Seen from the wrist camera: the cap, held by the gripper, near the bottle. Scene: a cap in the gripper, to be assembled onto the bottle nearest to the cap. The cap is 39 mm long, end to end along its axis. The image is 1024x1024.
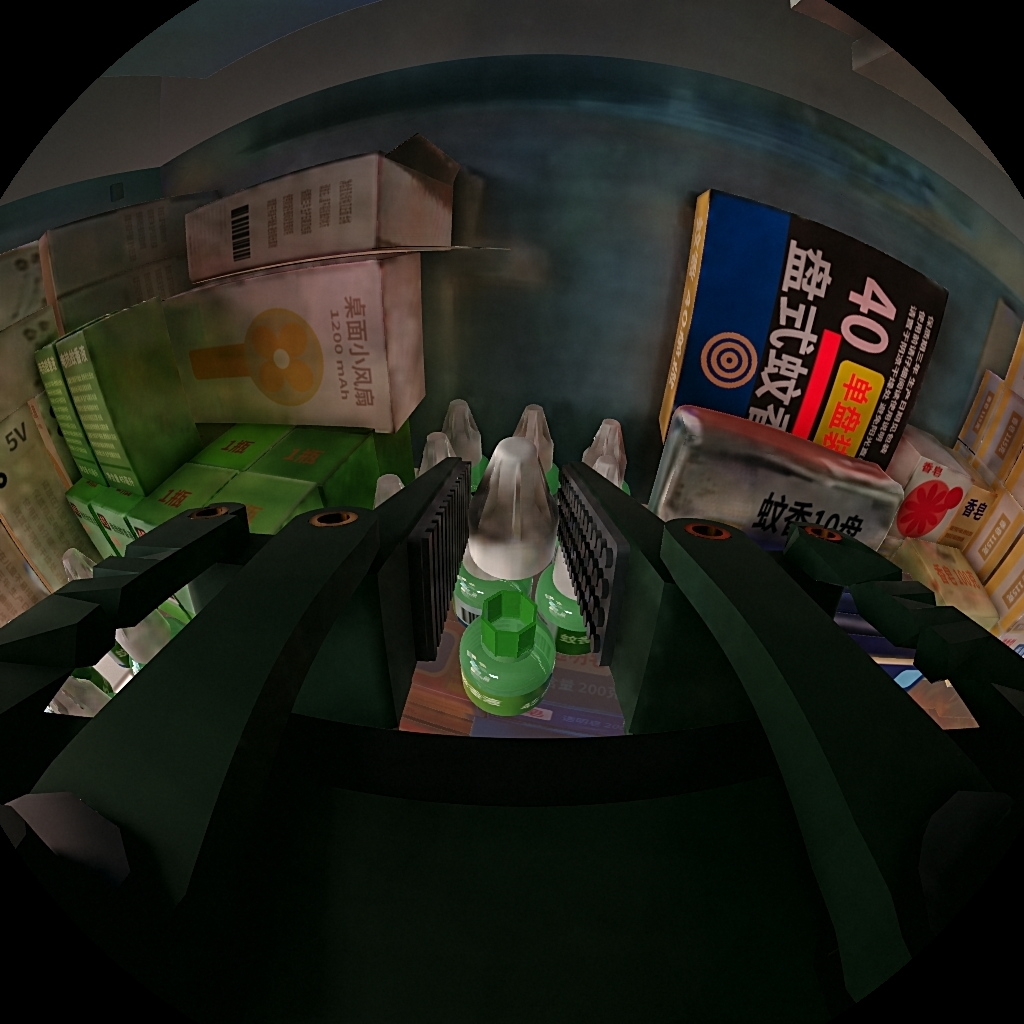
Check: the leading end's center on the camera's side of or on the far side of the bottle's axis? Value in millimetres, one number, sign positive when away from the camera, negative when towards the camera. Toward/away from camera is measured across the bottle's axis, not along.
2.2
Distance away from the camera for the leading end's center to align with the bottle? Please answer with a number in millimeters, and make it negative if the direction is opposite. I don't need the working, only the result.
-2.2
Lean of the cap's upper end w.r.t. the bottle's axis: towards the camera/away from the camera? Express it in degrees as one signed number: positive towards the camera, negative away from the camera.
8.9
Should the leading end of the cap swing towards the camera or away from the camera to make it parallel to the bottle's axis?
Towards
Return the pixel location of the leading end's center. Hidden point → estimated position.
(511, 543)
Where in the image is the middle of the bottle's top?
(509, 611)
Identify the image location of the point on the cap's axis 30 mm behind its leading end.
(515, 473)
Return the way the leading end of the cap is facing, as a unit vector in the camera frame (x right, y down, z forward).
[-0.03, 0.66, 0.75]
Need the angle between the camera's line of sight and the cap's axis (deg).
37.2 degrees
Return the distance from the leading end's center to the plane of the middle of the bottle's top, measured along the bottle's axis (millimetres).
32.6 mm
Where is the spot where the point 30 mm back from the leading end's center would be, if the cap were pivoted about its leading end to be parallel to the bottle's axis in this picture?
(515, 462)
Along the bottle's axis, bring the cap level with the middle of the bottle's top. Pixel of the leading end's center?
(508, 607)
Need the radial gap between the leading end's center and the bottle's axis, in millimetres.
2.2 mm
